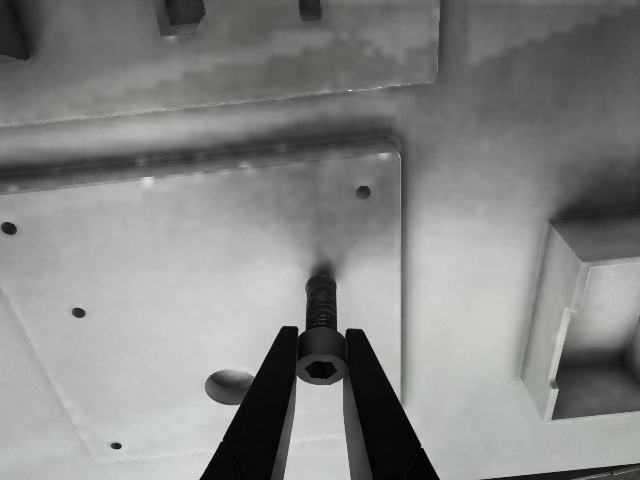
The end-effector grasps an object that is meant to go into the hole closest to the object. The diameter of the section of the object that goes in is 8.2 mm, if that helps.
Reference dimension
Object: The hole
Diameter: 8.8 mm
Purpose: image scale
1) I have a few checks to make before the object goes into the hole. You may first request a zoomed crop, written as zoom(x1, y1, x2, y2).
zoom(260, 250, 420, 410)
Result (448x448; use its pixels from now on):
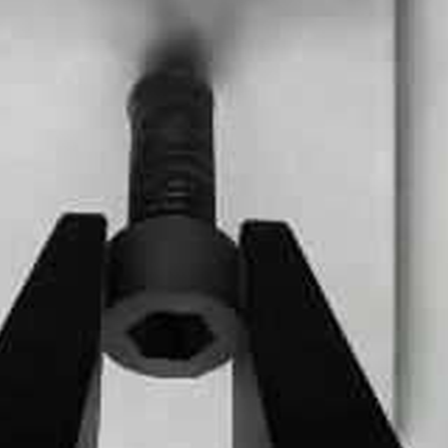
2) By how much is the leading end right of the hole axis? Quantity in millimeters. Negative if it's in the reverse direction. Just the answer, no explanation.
0.2
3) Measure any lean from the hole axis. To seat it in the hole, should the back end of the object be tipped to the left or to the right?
right
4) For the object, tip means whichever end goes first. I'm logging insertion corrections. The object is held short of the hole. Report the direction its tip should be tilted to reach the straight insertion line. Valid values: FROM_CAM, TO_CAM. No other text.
FROM_CAM
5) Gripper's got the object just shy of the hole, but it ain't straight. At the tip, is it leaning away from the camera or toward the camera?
Toward
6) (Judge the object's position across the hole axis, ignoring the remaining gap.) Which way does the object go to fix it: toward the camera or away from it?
Away from the camera, 1.9 mm.
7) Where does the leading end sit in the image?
(172, 100)
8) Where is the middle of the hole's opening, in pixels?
(171, 105)
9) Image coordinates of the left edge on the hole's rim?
(127, 109)
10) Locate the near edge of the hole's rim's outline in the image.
(167, 70)
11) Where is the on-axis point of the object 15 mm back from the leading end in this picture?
(171, 215)
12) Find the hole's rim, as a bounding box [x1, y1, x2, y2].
[127, 70, 214, 138]
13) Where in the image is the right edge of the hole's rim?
(215, 100)
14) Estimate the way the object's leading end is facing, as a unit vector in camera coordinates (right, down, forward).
[0.01, -0.64, 0.77]
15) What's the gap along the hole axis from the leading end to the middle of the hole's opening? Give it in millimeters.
1.8 mm
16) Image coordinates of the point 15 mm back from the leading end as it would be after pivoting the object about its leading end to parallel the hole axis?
(182, 202)
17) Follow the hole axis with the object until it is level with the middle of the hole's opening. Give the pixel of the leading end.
(171, 89)
